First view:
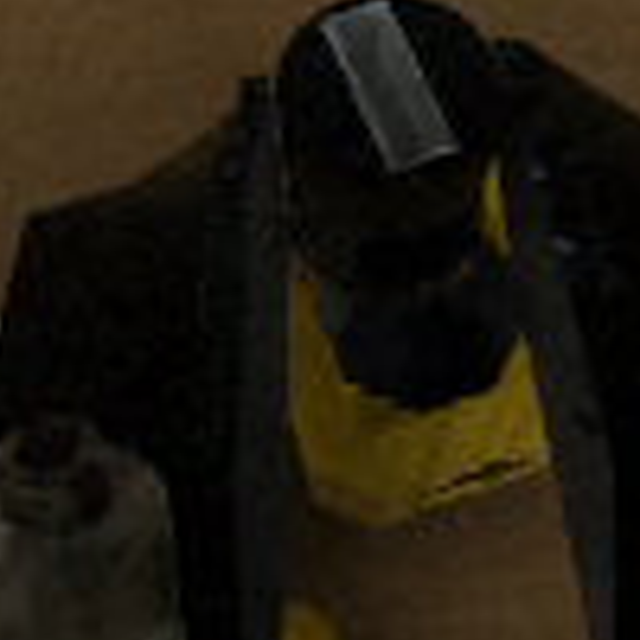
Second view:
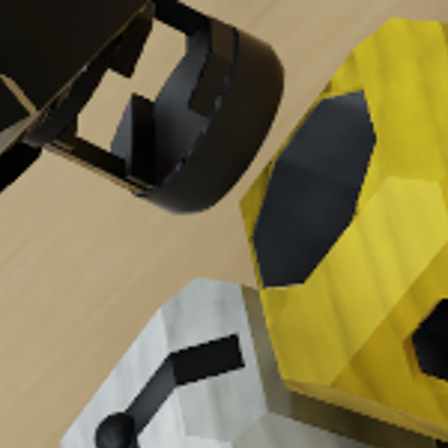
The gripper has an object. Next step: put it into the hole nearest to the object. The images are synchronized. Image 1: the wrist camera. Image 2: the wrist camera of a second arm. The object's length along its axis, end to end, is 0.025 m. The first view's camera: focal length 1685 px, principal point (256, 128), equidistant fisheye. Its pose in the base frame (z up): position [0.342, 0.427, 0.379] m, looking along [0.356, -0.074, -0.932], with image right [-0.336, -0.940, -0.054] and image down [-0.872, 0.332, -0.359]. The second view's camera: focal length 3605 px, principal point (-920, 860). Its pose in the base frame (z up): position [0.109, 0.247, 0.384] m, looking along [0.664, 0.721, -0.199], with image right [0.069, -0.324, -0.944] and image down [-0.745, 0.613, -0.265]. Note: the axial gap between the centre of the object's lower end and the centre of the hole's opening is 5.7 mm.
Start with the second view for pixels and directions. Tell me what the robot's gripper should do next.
Swing the object's tail end 7° down in the image and 6° toward the camera, pivoting on its leading end. Shift the object 2.1 mm down in the image and 6.1 mm toward the camera. Then slide it straight in.
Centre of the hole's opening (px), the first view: (422, 309)
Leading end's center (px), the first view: (385, 233)
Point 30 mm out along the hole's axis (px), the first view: (439, 204)
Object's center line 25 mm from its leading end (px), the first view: (388, 84)
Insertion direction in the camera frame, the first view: [0.05, 0.36, 0.93]
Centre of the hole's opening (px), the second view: (311, 189)
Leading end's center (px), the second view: (236, 137)
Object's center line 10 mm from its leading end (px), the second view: (141, 90)
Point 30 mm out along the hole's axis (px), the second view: (12, 86)
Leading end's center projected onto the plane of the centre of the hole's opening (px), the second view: (291, 156)
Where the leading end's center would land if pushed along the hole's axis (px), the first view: (384, 251)
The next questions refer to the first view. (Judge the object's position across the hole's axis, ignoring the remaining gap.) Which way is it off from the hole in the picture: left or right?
Left
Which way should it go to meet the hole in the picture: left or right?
Right
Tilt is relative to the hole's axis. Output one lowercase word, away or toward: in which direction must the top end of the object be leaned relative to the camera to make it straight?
toward
